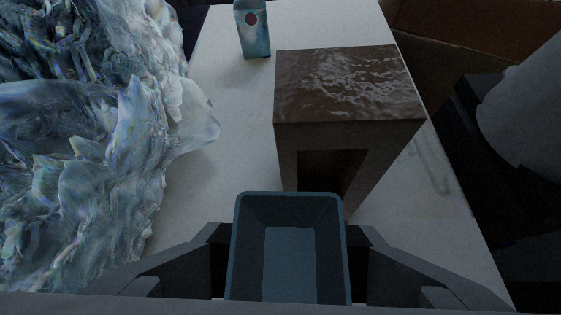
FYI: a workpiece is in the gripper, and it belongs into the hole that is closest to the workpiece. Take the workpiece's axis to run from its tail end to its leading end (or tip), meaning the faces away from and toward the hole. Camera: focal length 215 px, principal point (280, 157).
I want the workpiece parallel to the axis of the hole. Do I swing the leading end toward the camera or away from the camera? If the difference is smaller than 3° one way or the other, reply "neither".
away
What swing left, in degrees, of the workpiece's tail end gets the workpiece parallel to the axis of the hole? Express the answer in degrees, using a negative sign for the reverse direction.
-1
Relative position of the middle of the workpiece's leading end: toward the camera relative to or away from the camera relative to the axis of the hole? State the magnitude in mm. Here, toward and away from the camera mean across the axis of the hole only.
23.8 mm toward
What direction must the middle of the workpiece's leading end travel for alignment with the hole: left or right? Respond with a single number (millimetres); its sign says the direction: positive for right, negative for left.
17.8
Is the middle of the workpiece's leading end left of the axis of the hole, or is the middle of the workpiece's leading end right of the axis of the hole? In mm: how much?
17.8 mm left
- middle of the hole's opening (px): (324, 182)
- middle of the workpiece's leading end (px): (289, 213)
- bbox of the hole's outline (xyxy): [296, 148, 369, 202]
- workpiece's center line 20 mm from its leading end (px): (288, 265)
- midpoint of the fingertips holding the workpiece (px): (288, 240)
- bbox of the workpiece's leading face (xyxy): [237, 190, 339, 225]
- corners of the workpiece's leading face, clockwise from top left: (237, 190), (339, 192), (315, 225), (264, 224)
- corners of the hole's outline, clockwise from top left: (296, 150), (369, 148), (341, 202), (297, 202)
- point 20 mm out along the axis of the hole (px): (327, 217)
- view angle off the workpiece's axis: 79°
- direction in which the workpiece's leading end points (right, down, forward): [0.03, -0.90, 0.43]
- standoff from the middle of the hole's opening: 24.7 mm
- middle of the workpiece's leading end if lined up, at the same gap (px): (328, 226)
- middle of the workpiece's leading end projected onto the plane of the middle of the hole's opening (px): (289, 163)
